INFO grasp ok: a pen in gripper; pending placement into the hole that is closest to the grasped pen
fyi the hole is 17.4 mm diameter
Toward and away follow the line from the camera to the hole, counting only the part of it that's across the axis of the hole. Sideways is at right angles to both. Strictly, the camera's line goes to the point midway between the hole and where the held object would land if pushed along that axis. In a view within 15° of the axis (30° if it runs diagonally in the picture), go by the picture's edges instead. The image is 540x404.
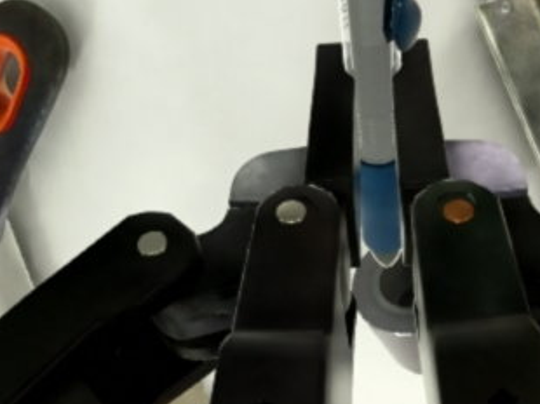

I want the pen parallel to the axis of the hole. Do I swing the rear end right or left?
left

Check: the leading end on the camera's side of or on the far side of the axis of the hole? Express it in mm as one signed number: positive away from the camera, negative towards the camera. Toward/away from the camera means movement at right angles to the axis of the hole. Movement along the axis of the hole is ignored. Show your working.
Leading end at [387, 260], hole at [409, 279]
Gap along the axis ≈ 8.1 mm
Pushed straight in, it lands at [395, 274]
Its miss has a component of 11.4 px away from the camera
Scale that way ≈ 3.06 px/mm
Offset = 11.4 / 3.06 = 3.7 mm
=> 3.7

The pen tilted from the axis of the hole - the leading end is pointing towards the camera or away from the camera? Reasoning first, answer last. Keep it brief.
Leading end at [387, 260]
50 mm back along its center line: [380, 156]
If it were straight, that would be at [324, 145]
The difference has a component of 29.7 px towards the camera
At about 3.5 px/mm, that's 29.7 / 3.5 = 8.5 mm
Its rear end leans asin(8.5 / 50) = 10° that way, so its leading end points away from the camera
=> away

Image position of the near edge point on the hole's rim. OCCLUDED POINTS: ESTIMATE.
[423, 303]
